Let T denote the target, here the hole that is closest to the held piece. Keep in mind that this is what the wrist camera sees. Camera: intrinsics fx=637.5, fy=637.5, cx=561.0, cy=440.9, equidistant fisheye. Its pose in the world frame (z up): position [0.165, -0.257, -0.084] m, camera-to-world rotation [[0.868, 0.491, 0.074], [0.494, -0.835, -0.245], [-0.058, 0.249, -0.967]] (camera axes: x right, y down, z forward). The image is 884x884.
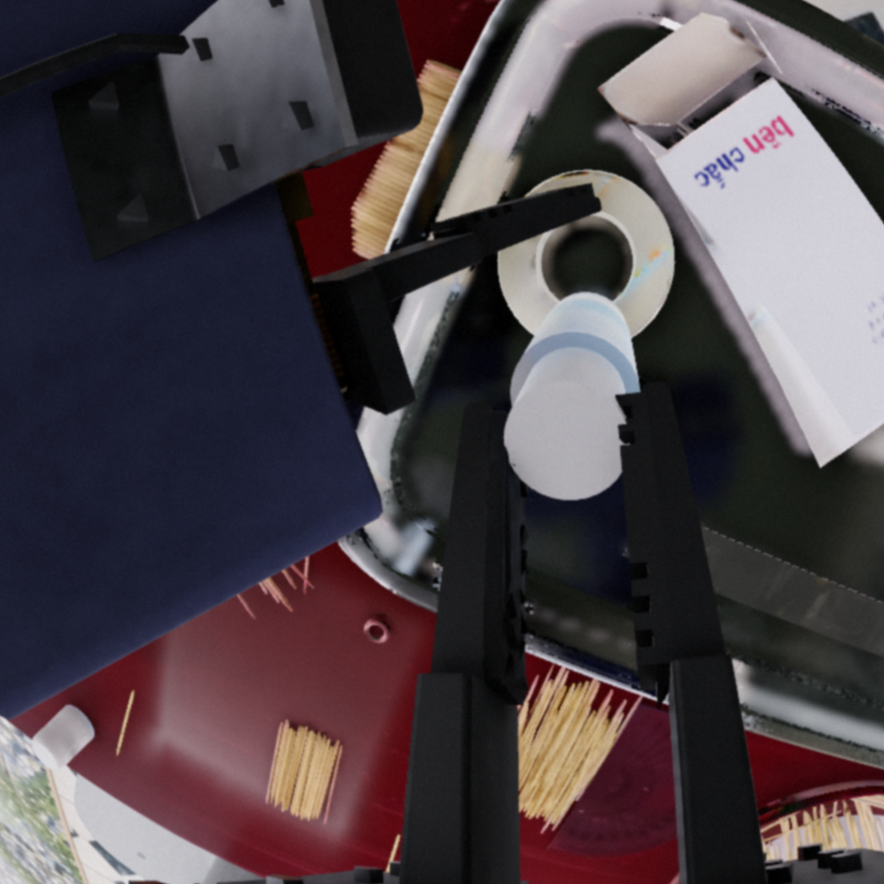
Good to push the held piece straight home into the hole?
No. Swing the held piece's tail end 5° up in the image, pivoting on its leading end. Move the held piece 19 mm up in the image. Then slide it straight in.

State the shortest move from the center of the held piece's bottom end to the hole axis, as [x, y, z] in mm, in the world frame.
[-9.8, 16.2, 0.0]

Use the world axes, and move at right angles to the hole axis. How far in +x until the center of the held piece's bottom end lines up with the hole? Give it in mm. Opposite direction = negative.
-10

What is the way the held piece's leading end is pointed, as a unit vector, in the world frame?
[-0.03, 0.08, -1.00]
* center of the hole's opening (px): (585, 260)
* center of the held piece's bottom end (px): (586, 332)
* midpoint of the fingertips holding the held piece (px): (572, 429)
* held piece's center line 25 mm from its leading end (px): (583, 351)
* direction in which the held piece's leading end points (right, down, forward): [0.07, -0.33, 0.94]
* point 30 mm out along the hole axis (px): (582, 255)
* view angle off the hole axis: 2°

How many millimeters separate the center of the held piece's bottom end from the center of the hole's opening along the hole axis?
Can't tell exactly when looking along the axis: probably 0 to 8 mm. A look from the side would settle it.
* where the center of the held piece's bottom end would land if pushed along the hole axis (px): (587, 330)
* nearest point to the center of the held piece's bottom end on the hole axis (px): (585, 259)
